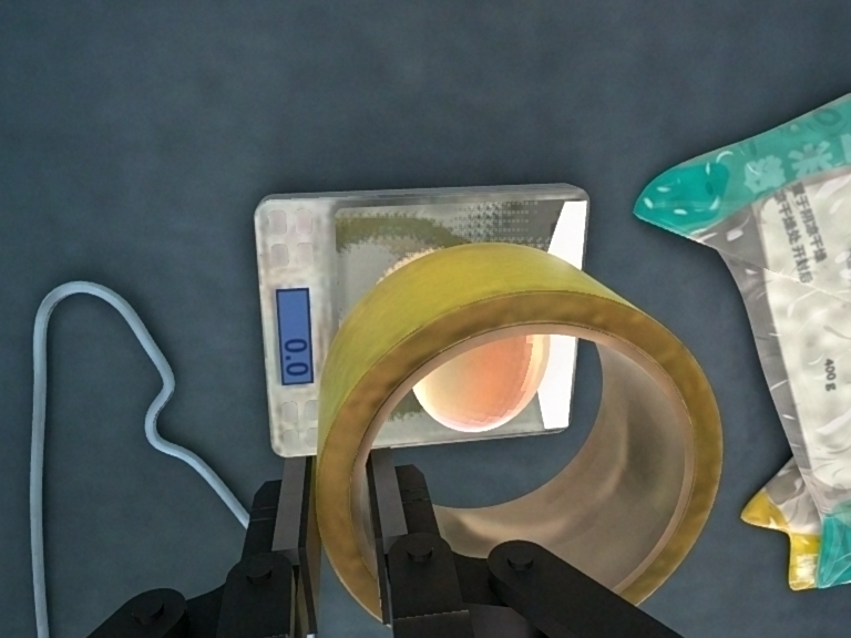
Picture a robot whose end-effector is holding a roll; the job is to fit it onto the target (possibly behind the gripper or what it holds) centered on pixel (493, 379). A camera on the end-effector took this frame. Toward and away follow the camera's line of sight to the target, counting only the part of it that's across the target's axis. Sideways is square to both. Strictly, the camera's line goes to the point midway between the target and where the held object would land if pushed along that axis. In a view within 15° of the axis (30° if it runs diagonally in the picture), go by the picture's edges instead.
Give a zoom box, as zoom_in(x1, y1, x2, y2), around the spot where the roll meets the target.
zoom_in(200, 70, 730, 600)
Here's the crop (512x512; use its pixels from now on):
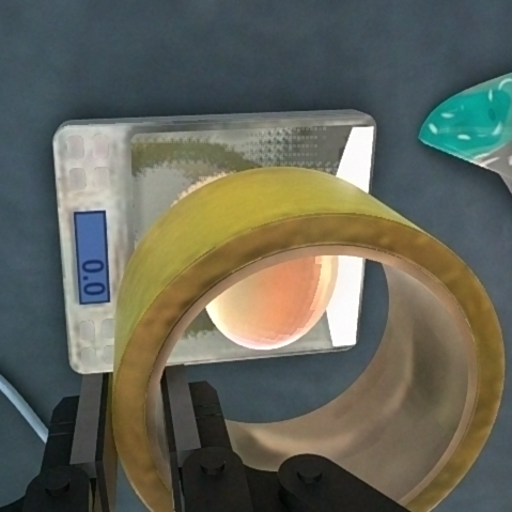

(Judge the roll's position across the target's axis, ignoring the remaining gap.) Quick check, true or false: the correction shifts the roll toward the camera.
True

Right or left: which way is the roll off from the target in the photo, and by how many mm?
Left, 6.7 mm

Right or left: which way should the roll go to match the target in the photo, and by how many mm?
Right, 6.7 mm

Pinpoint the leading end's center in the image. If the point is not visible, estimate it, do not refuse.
(271, 317)

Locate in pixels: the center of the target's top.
(283, 298)

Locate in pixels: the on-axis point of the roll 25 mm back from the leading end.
(290, 354)

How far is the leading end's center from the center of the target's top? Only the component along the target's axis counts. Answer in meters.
0.0037 m

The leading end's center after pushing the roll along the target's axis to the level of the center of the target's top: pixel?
(269, 313)
